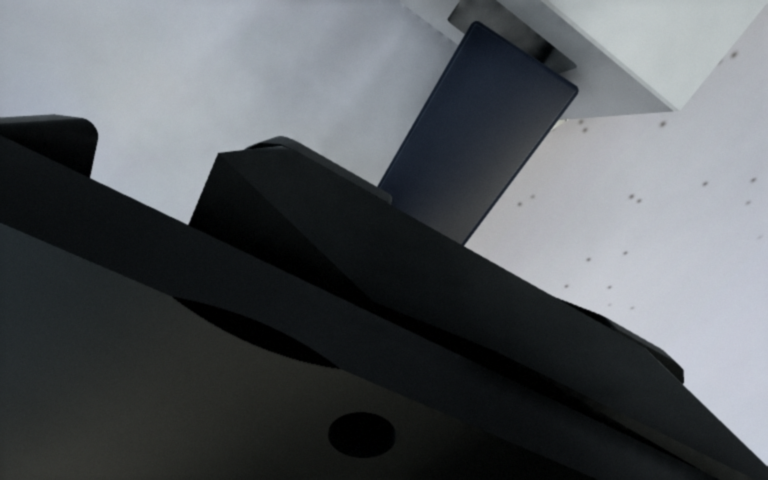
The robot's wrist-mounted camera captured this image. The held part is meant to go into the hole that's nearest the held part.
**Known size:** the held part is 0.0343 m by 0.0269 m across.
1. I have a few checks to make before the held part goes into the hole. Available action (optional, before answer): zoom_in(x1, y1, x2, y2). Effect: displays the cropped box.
zoom_in(290, 0, 600, 310)
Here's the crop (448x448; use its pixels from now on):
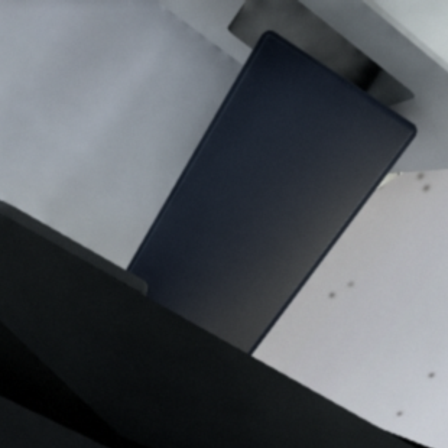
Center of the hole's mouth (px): [312, 59]
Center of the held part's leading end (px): [327, 89]
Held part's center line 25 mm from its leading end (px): [256, 198]
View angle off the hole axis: 68.1 degrees
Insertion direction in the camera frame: [0.52, -0.82, -0.24]
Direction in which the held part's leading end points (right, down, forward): [0.50, -0.79, -0.36]
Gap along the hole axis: 0.0024 m
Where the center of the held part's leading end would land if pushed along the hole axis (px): [334, 78]
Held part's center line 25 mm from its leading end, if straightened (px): [257, 197]
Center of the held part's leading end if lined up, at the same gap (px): [305, 71]
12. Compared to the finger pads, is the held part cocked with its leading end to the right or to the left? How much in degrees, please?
Left, 0.3 degrees
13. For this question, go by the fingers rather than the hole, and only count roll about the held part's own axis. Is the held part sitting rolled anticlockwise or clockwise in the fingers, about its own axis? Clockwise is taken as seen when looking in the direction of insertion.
Anticlockwise
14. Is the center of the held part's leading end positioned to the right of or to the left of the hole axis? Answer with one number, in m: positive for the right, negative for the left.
0.0060
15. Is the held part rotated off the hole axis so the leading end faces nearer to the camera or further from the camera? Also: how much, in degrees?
Nearer, 6.9 degrees
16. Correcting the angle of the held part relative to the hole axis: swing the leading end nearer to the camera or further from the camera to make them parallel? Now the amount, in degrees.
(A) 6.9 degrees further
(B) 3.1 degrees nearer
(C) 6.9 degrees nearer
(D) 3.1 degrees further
A
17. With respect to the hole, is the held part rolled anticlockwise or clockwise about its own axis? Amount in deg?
Anticlockwise, 7.6 degrees
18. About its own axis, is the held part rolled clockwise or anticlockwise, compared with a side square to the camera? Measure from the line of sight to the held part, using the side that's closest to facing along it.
Clockwise
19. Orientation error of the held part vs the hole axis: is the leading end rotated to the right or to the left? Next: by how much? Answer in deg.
Right, 0.1 degrees
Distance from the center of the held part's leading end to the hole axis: 0.0062 m
